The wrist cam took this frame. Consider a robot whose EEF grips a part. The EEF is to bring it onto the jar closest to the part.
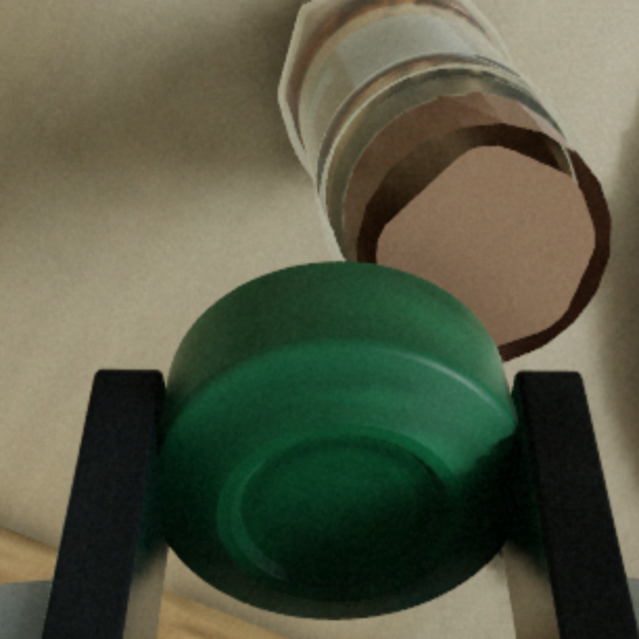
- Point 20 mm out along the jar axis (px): (522, 317)
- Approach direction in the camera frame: [-0.12, -0.43, 0.90]

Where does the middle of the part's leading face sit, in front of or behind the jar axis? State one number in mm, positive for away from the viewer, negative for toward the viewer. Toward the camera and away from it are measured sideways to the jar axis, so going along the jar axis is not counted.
0.5
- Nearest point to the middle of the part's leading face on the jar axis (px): (528, 328)
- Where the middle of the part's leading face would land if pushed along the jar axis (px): (321, 320)
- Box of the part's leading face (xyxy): [166, 259, 504, 522]
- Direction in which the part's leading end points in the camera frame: [-0.05, -0.59, 0.81]

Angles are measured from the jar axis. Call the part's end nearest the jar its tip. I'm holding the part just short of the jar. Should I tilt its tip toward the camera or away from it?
Away from the camera.

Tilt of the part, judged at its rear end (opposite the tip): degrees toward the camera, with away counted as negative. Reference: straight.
-8.7°

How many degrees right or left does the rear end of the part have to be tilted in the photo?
7.5° right.
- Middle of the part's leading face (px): (337, 401)
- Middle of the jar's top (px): (488, 255)
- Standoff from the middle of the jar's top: 23.1 mm
